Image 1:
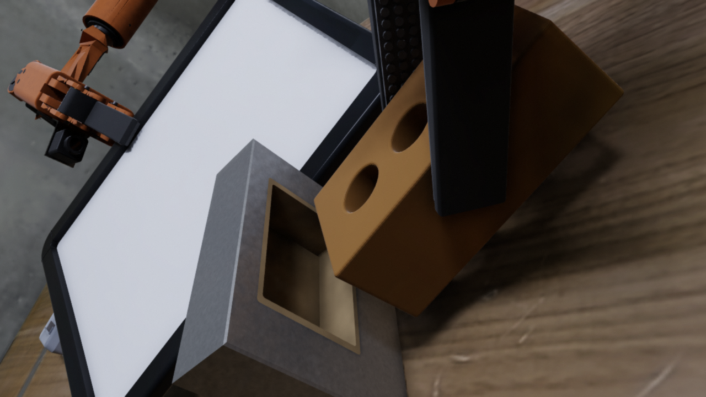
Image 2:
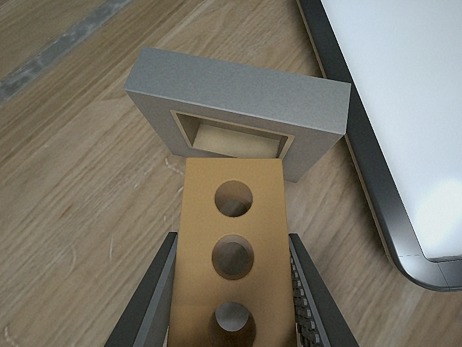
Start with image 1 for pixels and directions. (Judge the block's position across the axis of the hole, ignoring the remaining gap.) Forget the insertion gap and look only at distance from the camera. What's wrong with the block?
Too far from the camera.
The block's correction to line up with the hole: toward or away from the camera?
Toward
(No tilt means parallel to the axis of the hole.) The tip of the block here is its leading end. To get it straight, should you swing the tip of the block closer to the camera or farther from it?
farther
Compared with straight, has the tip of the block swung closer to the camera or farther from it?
closer
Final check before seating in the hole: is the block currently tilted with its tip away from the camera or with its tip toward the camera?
It is tilted with its tip 8° toward the camera.
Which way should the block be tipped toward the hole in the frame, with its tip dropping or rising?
rising
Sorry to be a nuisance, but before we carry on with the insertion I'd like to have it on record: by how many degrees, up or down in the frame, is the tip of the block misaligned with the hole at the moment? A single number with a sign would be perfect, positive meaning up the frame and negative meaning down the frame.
-12°
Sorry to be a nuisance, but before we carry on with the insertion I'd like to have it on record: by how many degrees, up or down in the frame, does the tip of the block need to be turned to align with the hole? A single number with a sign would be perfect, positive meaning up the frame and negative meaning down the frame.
+12°
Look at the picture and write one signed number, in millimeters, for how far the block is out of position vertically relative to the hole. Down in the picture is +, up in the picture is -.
+10 mm
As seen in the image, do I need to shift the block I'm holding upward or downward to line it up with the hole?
upward
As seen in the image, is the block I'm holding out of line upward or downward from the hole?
downward
